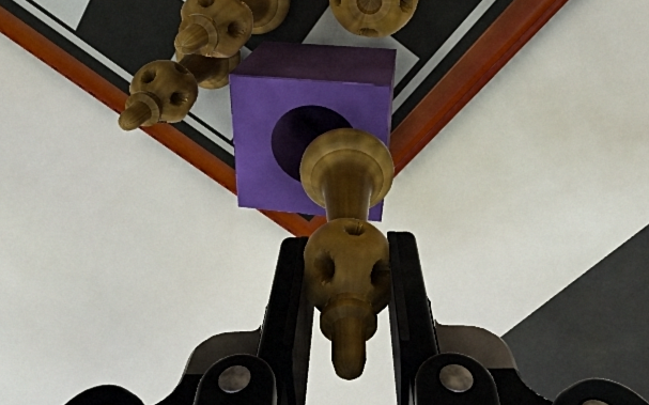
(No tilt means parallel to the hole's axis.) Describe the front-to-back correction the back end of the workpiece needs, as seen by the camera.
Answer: Leaning toward the camera
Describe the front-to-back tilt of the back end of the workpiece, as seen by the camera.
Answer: Leaning away from the camera
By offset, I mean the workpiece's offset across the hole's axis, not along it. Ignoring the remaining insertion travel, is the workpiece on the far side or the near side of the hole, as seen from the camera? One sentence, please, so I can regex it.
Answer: It is on the near side.
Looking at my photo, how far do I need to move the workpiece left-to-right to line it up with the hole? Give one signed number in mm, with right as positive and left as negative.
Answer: -11.5 mm
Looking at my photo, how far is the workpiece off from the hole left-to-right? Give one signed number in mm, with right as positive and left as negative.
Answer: +11.5 mm
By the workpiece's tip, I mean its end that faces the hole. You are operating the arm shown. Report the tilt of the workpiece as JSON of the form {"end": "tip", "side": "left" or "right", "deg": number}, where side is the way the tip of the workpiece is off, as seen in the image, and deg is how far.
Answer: {"end": "tip", "side": "left", "deg": 9}
